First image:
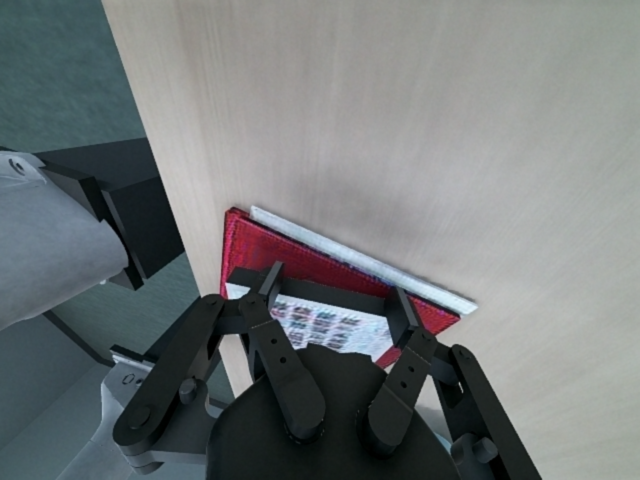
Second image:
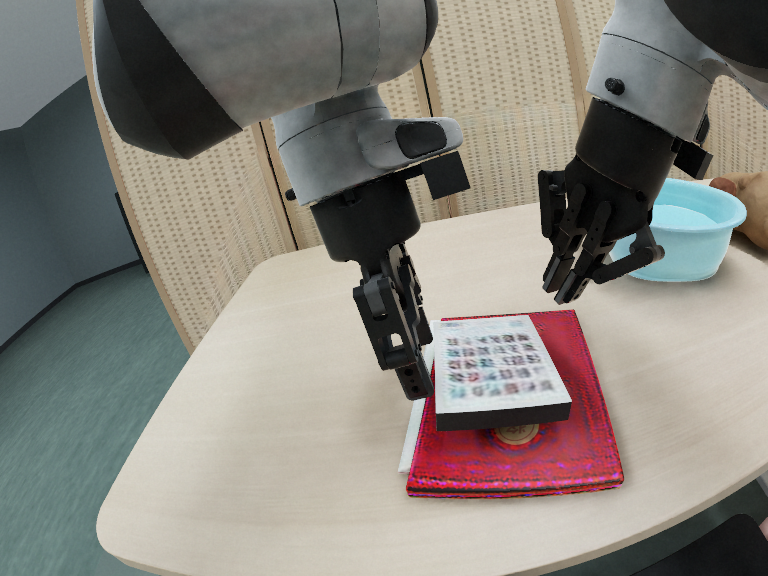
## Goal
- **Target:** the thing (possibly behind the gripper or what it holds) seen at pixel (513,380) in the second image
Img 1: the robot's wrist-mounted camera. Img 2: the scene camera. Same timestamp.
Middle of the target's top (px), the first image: (314, 312)
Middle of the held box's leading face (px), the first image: (313, 314)
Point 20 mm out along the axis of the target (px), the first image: (309, 329)
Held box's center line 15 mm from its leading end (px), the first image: (311, 329)
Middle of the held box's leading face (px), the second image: (492, 371)
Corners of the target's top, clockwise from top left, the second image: (440, 317), (574, 306), (625, 481), (404, 490)
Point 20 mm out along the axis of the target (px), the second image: (512, 363)
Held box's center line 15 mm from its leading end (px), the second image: (492, 356)
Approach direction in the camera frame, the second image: [0.22, 0.87, 0.44]
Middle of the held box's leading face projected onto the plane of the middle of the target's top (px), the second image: (493, 384)
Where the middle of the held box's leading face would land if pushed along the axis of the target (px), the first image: (317, 302)
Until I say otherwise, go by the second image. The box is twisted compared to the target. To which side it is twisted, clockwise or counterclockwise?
Counterclockwise
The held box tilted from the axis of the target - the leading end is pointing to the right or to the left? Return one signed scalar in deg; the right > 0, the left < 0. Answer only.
-4
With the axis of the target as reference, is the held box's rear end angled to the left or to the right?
Right
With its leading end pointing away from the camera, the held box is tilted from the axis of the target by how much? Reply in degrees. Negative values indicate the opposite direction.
-9
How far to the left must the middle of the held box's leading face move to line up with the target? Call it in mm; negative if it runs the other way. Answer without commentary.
-18.1
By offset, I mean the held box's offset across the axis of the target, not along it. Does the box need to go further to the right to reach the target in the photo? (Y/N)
Y
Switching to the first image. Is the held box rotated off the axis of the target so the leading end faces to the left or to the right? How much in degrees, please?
Left, 8°
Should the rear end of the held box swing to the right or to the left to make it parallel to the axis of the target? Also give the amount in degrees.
Left, 8°
